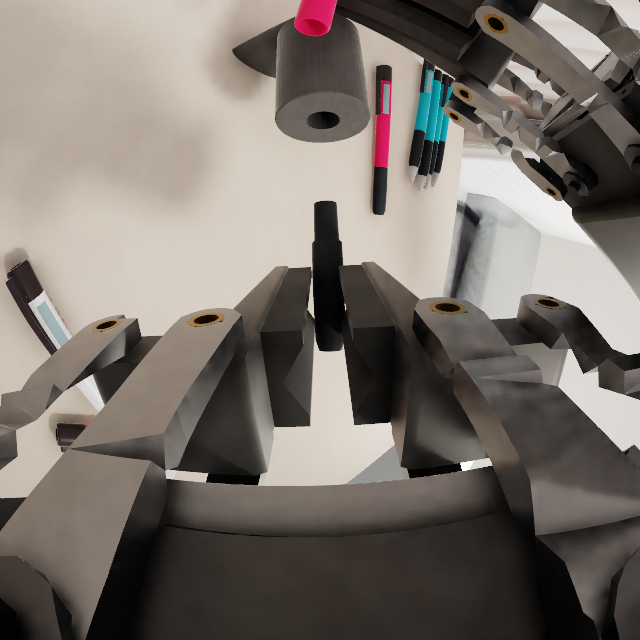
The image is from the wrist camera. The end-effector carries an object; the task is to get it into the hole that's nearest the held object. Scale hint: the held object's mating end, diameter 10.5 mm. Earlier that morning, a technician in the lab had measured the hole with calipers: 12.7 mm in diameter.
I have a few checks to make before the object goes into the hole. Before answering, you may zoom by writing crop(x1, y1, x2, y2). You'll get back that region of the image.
crop(200, 50, 450, 300)
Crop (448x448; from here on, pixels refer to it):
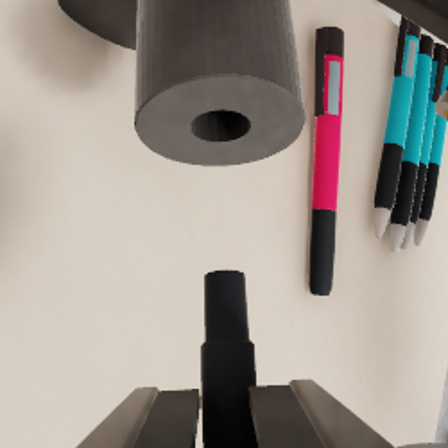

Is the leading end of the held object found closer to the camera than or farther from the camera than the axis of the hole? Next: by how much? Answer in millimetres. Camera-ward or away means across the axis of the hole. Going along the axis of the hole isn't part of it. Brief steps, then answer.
Leading end at (224, 275), hole at (220, 126)
Gap along the axis ≈ 34.6 mm
Pushed straight in, it lands at (217, 128)
Its miss has a component of 1.6 px farther from the camera
Scale that way ≈ 2.49 px/mm
Offset = 1.6 / 2.49 = 0.6 mm
Final answer: 0.6 mm farther

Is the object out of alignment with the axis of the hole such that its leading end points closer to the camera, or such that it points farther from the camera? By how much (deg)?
2° closer

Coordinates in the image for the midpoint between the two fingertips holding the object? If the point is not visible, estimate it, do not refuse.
(226, 446)

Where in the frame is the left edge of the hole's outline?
(189, 128)

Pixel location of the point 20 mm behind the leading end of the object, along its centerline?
(228, 376)

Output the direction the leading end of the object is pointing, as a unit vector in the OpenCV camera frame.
[-0.04, -1.00, -0.05]
